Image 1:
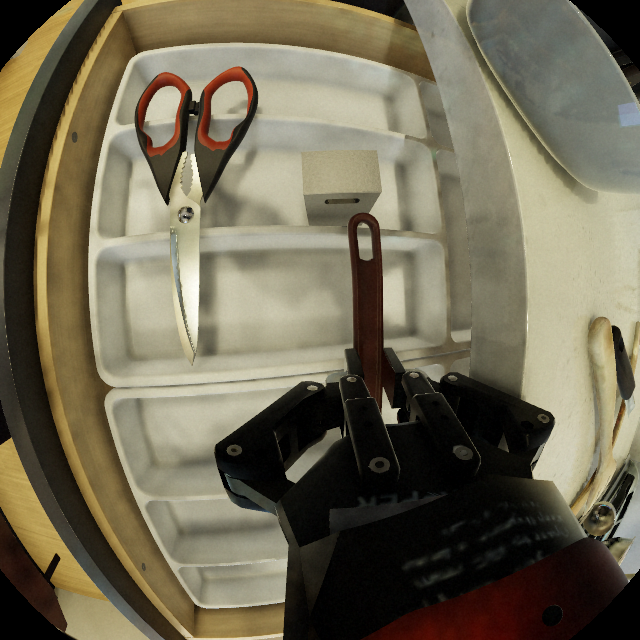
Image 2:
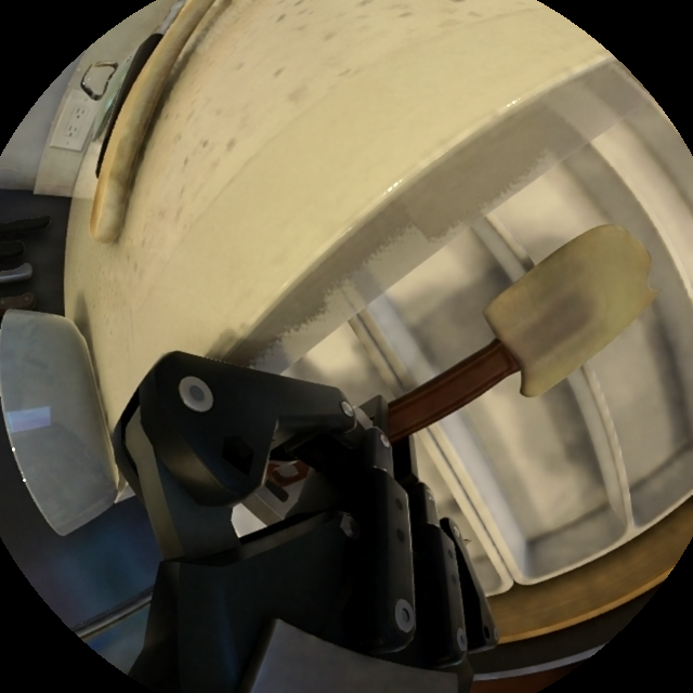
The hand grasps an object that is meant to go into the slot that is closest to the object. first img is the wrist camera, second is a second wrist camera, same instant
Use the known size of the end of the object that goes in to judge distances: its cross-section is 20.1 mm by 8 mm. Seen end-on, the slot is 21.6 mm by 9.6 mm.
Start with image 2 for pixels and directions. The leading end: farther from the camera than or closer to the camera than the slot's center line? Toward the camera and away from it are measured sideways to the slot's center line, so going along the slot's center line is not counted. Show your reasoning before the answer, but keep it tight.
Image 2: leading end at (271, 476), slot at (277, 490)
Image 1: leading end at (362, 212), slot at (342, 201)
Let g be the gap along the axis, d the offset away from image 2's camera, and s the offset downward in image 2
s ≈ -10.5 mm
In image 2 it looks -0.1 mm out along the axis: 0.59 g + 0.81 d + 0.03 s = -0.1
In image 1 it looks 7.9 mm out along the axis: 0.95 g + 0.27 d - 0.18 s = 7.9
Solving: g = 7.9 mm, d = -5.5 mm
Answer: Closer

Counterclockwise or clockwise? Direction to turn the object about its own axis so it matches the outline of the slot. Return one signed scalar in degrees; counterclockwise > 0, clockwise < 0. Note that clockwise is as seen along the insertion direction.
8

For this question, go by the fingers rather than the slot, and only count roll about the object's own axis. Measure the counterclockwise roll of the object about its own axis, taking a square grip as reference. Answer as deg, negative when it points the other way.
-8

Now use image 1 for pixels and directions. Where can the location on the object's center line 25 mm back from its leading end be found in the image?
(365, 252)

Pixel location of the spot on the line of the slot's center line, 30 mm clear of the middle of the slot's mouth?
(345, 248)

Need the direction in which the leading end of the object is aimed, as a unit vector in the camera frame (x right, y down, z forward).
[-0.05, -0.99, -0.10]

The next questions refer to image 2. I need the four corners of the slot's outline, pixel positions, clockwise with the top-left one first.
(269, 475), (290, 495), (284, 504), (263, 484)

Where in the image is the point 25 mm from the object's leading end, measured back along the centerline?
(293, 467)

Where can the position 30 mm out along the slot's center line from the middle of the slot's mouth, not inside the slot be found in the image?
(302, 481)

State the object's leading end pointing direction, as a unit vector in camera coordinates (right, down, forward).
[-0.72, 0.54, 0.43]

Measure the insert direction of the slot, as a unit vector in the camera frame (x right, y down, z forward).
[-0.72, 0.54, 0.44]

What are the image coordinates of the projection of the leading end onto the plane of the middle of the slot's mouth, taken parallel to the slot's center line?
(265, 479)

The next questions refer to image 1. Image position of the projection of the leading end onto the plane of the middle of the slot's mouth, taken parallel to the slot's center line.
(361, 200)

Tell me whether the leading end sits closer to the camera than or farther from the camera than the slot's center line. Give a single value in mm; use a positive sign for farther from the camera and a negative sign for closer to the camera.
1.7

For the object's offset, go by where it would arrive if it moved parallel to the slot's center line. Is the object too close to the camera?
No.
